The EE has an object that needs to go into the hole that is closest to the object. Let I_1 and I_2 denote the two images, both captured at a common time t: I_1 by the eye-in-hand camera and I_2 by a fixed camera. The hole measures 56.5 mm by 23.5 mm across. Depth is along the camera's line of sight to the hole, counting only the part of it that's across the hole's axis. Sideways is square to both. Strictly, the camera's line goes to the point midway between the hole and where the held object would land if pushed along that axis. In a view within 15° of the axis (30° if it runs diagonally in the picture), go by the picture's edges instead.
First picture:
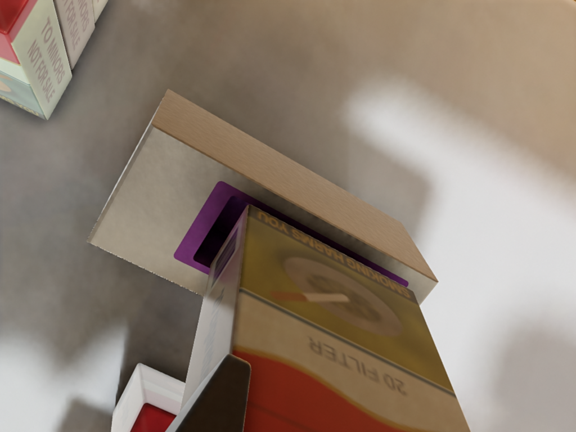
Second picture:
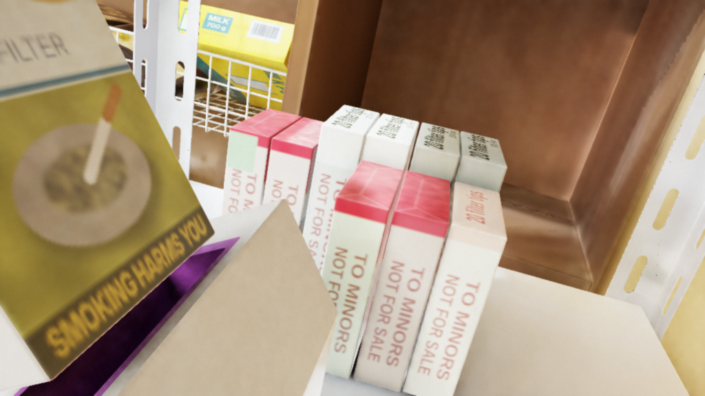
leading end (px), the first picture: (313, 278)
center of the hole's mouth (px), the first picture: (294, 270)
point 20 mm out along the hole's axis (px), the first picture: (301, 306)
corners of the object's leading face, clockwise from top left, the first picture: (248, 201), (415, 290), (371, 345), (209, 265)
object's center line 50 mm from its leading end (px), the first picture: (327, 398)
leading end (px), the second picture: (114, 301)
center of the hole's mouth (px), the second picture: (128, 320)
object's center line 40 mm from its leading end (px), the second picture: (11, 130)
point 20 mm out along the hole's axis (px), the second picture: (82, 245)
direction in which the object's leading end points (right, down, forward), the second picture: [0.38, 0.89, 0.26]
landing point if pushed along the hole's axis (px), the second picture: (130, 327)
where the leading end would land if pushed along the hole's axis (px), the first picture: (310, 266)
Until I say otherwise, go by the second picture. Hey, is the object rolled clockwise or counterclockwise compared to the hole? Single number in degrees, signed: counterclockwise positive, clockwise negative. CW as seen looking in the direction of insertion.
+1
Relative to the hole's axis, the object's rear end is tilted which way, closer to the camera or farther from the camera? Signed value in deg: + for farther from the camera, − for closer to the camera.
+4
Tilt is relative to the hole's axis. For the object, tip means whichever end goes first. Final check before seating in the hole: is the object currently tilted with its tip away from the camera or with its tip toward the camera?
It is tilted with its tip 4° toward the camera.
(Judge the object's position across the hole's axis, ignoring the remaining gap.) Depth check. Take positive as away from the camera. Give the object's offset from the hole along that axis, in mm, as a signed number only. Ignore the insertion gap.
-5
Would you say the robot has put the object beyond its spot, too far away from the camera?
No
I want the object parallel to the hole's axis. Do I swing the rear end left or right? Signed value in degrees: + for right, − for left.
-1
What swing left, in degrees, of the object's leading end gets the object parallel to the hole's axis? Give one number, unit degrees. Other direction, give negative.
-1
